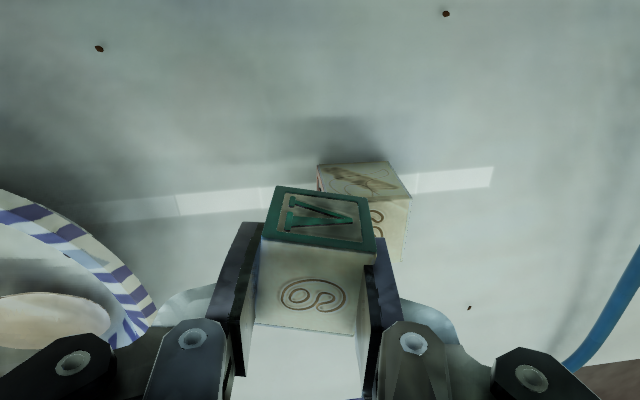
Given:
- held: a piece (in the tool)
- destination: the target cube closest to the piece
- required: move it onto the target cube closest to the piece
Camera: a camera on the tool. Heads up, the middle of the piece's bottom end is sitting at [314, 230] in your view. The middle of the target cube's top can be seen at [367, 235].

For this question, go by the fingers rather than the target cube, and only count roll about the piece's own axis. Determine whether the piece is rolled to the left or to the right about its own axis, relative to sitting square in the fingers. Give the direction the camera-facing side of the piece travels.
Right
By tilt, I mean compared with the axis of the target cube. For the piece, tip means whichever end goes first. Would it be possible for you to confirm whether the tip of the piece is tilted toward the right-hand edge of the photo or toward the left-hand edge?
It is tilted toward the right-hand edge.
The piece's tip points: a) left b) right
b
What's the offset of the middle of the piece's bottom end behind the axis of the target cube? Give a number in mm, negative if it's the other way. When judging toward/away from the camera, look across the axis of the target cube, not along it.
-12.4
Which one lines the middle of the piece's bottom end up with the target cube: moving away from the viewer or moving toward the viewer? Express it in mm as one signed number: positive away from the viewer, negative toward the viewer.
12.4
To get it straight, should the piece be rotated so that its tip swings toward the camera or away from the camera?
Toward the camera
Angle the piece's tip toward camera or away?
toward
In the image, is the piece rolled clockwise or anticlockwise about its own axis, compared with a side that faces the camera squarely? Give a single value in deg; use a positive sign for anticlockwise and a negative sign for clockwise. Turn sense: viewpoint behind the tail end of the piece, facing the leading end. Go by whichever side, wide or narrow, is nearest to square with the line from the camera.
-4.7
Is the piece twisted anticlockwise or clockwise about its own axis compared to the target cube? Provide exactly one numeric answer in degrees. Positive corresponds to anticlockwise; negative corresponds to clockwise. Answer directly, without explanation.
-8.9
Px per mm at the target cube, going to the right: 2.8
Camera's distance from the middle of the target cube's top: 13.8 cm
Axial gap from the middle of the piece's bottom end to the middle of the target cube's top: 4.9 mm
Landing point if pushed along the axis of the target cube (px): [313, 222]
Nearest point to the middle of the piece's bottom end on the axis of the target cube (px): [370, 243]
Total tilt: 10.6°
